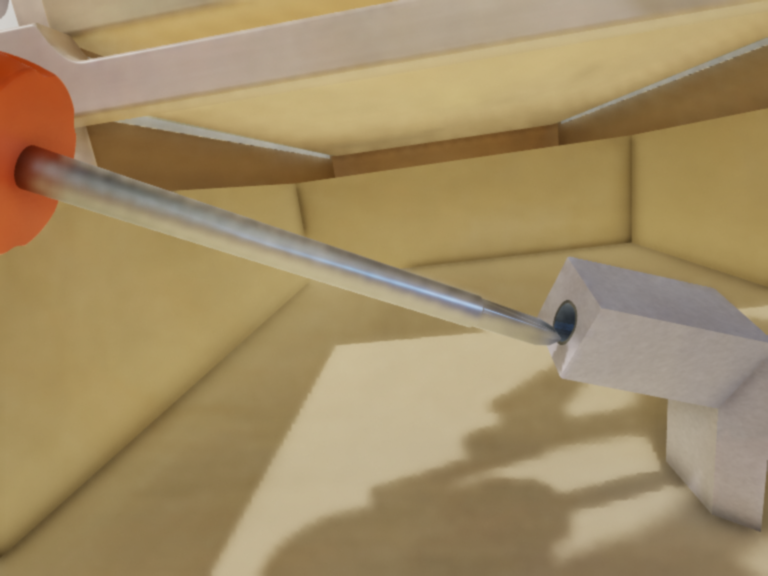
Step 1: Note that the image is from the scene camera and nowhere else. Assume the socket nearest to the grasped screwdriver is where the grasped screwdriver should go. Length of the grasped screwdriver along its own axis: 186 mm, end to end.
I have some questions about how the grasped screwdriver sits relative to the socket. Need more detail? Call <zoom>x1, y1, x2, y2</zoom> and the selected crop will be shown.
<zoom>420, 270, 600, 450</zoom>
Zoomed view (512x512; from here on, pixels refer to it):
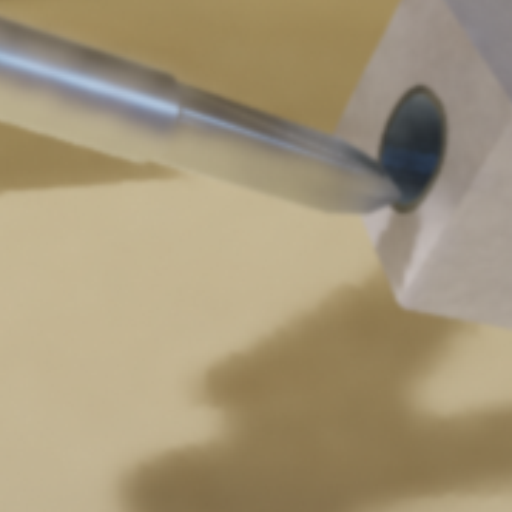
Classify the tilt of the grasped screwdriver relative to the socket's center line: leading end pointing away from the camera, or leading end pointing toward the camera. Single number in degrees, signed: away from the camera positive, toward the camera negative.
12
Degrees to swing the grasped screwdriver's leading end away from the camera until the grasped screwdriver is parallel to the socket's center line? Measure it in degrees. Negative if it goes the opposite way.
-12
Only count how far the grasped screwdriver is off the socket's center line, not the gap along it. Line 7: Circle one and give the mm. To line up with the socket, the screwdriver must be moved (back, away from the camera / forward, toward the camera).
Back, away from the camera, 1.7 mm
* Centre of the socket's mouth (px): (410, 148)
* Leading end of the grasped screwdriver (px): (396, 195)
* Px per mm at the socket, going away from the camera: 6.6
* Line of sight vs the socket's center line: 62°
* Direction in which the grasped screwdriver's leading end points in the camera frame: [0.91, 0.29, 0.29]
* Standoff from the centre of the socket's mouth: 1.3 mm
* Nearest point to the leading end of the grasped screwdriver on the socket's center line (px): (394, 145)
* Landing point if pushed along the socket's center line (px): (412, 198)
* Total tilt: 14°
